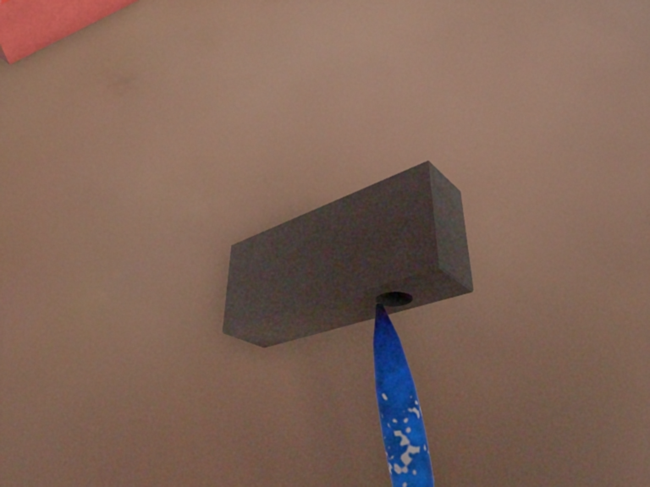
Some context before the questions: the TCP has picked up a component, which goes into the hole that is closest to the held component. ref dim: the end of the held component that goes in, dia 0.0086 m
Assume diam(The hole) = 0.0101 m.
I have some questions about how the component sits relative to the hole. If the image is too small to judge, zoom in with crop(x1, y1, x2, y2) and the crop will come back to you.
crop(290, 250, 460, 420)
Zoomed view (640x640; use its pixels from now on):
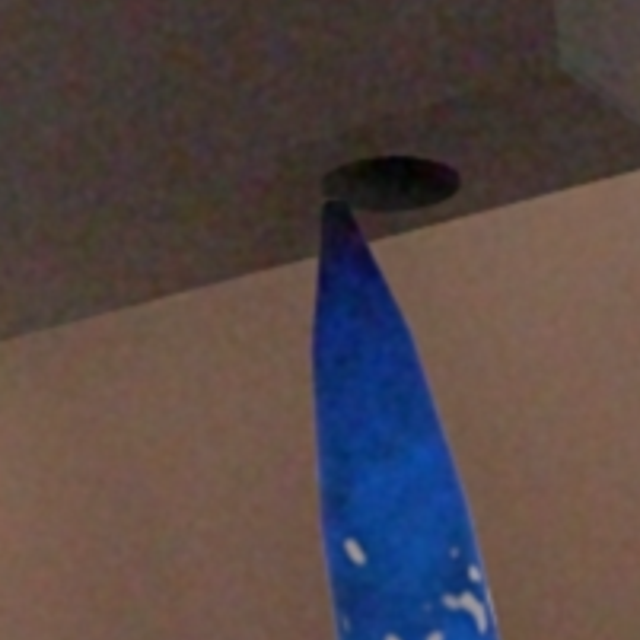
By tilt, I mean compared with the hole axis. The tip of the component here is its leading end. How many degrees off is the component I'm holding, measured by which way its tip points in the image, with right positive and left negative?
-8°
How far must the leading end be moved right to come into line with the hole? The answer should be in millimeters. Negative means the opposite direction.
4
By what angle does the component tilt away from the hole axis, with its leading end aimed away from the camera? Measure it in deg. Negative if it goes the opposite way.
-16
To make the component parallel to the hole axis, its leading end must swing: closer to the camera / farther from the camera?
Farther
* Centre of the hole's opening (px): (390, 184)
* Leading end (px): (334, 199)
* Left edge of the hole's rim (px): (318, 187)
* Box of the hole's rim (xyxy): [319, 156, 461, 211]
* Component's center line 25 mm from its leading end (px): (400, 555)
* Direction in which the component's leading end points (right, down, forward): [-0.16, -0.96, 0.24]
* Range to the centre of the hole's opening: 15.0 cm
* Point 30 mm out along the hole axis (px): (414, 615)
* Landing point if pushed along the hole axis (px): (333, 192)
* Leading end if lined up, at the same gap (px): (390, 191)
